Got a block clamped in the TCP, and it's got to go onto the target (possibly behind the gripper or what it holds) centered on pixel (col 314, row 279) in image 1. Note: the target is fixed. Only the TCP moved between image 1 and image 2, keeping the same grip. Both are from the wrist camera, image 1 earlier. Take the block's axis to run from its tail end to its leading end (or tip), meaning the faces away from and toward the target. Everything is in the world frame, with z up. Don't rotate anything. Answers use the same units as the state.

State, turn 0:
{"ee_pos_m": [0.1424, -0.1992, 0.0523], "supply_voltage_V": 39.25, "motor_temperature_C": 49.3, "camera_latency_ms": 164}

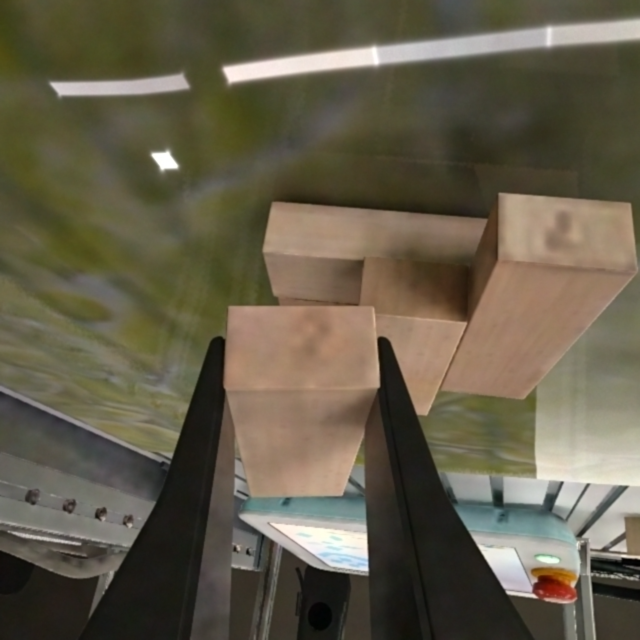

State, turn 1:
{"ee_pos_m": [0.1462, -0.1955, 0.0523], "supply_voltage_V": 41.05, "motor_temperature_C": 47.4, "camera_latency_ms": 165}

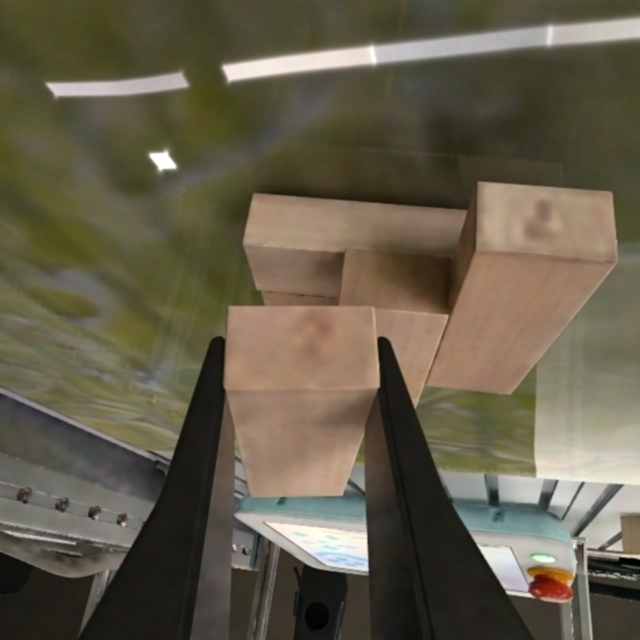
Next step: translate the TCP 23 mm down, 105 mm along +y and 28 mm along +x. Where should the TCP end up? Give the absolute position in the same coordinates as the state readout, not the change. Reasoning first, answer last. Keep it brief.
Now at [0.1462, -0.1955, 0.0523]
Move by [0.0280, 0.1050, -0.0230]
x: 0.1462 + 0.0280 = 0.1742
y: -0.1955 + 0.1050 = -0.0905
z: 0.0523 - 0.0230 = 0.0293
Final answer: [0.1742, -0.0905, 0.0293]
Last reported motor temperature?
47.4 C
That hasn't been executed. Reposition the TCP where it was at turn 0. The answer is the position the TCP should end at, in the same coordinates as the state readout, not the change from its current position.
[0.1424, -0.1992, 0.0523]
